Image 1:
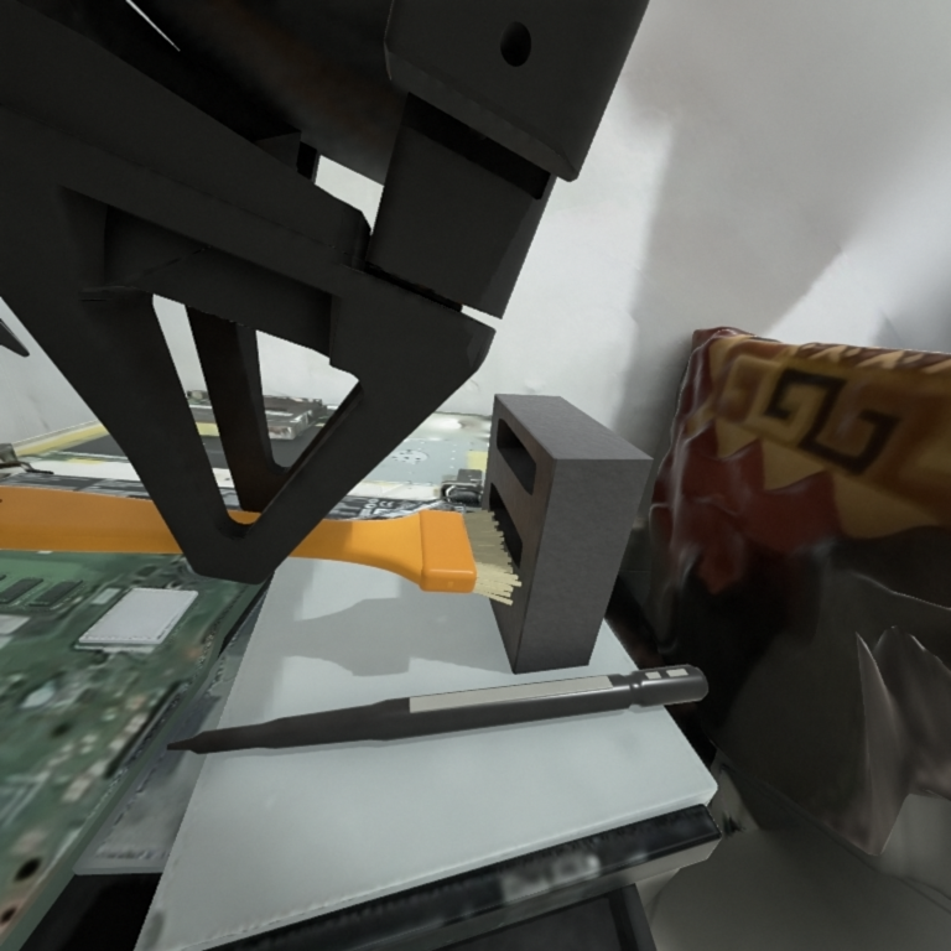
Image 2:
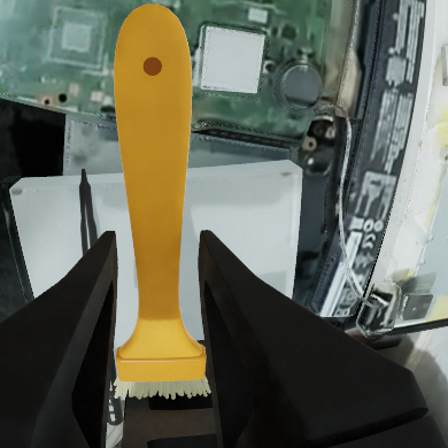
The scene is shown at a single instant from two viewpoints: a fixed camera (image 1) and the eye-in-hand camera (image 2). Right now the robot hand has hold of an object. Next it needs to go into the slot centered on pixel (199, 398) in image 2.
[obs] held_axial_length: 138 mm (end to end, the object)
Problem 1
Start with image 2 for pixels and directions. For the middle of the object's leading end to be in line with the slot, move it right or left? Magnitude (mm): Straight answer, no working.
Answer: Right, 14.3 mm

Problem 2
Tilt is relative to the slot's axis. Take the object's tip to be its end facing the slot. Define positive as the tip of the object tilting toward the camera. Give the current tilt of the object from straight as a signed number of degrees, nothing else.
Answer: -7

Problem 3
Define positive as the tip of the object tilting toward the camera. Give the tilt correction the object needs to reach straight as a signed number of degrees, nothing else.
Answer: 7

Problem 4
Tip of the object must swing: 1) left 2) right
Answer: 2

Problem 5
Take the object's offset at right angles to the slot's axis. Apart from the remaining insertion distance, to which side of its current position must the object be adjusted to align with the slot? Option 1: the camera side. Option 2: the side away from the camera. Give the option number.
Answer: 1

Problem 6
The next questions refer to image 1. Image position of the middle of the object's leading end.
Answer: [503, 551]

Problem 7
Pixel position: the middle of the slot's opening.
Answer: [503, 520]

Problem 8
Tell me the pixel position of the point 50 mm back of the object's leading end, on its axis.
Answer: [330, 538]

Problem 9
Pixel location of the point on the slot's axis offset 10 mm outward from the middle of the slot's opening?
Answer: [474, 521]

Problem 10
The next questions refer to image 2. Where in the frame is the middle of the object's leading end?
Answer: [162, 392]

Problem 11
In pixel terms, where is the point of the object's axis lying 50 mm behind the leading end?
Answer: [159, 302]

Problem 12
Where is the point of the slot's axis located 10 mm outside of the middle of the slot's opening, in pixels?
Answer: [199, 382]

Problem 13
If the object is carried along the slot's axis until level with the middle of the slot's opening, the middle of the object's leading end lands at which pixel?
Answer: [162, 397]

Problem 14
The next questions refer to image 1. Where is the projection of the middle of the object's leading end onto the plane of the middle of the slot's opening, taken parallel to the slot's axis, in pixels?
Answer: [514, 551]

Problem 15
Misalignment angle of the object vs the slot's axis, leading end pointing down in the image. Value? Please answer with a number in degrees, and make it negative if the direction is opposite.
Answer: 7
